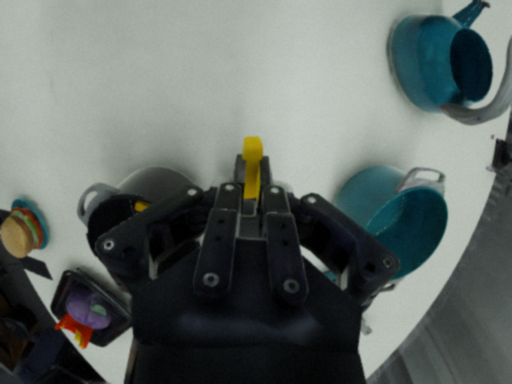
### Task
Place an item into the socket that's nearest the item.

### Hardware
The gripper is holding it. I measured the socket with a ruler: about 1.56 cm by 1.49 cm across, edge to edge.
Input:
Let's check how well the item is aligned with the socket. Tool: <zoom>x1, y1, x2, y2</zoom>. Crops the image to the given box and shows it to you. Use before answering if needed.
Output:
<zoom>190, 130, 300, 240</zoom>
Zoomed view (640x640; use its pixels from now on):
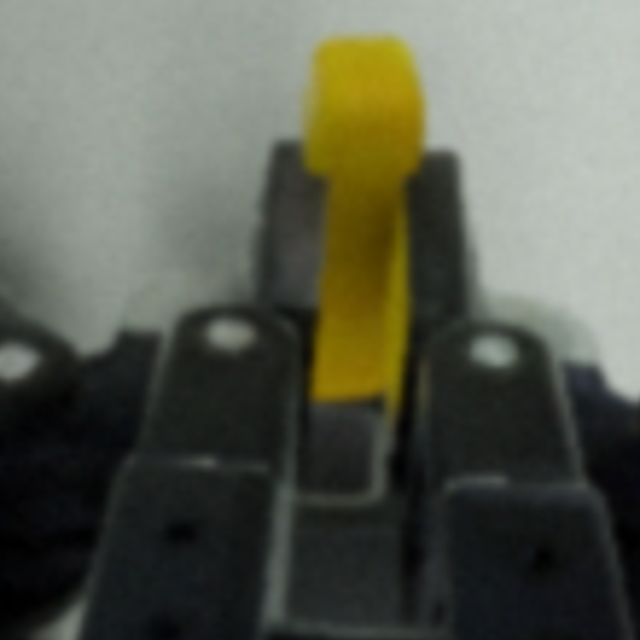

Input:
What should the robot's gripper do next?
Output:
Swing the item's rear end 2.5° farther from the camera, pivoting on its leading end. Twist it 7.5° clockwise, as seen from its rear end. Shift the item 2 mm left. Then guide it straight in.

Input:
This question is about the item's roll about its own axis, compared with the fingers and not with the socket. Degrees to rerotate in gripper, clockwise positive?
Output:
+7.9°

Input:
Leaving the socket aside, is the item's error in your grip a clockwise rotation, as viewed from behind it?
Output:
No

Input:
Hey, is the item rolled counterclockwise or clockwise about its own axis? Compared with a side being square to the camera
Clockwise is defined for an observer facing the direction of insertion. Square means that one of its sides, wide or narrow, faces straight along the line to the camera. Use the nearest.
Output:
Counterclockwise
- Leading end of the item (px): (337, 375)
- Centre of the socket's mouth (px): (320, 452)
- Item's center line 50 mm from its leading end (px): (364, 87)
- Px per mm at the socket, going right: 7.0
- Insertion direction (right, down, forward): [-0.07, 0.66, 0.75]
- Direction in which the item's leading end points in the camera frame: [-0.08, 0.62, 0.78]
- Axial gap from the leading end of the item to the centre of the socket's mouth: 17 mm
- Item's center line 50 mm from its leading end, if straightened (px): (357, 74)
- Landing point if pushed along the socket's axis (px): (332, 451)
